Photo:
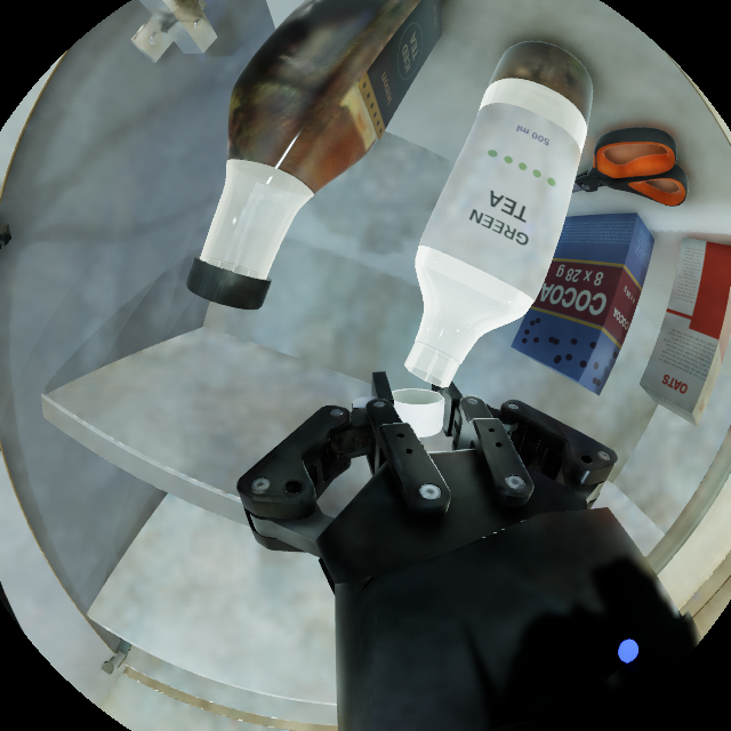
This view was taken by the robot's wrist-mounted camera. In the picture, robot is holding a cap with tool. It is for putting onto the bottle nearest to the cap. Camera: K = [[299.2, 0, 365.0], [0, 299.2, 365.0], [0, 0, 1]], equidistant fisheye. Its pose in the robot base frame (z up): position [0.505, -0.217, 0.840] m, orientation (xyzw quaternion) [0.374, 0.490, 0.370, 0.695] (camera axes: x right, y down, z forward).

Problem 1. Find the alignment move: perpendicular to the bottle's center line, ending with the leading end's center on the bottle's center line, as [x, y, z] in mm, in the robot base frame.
[0.1, 0.0, 0.0]

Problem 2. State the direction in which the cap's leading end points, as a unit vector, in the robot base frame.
[-0.03, -0.41, -0.91]

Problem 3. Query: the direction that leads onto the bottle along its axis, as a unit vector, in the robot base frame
[0.00, 0.00, -1.00]

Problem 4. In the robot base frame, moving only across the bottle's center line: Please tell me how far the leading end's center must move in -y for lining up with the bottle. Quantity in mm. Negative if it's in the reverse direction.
0.0

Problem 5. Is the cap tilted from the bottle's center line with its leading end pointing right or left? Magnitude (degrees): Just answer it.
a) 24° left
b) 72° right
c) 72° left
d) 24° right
a

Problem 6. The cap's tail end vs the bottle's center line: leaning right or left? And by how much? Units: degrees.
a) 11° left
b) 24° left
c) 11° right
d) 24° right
d

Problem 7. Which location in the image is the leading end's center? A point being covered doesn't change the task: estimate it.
(415, 396)

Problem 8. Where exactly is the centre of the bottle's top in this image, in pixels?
(426, 376)

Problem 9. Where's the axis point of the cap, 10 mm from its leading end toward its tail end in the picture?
(414, 414)

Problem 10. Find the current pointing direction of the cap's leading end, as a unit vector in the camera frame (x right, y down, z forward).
[0.00, -0.98, -0.19]

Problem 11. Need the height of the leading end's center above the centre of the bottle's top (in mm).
12.0

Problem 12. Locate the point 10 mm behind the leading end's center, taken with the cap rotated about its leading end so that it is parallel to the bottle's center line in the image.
(407, 412)

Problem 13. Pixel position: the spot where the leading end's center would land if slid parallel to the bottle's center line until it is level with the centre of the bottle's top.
(426, 376)
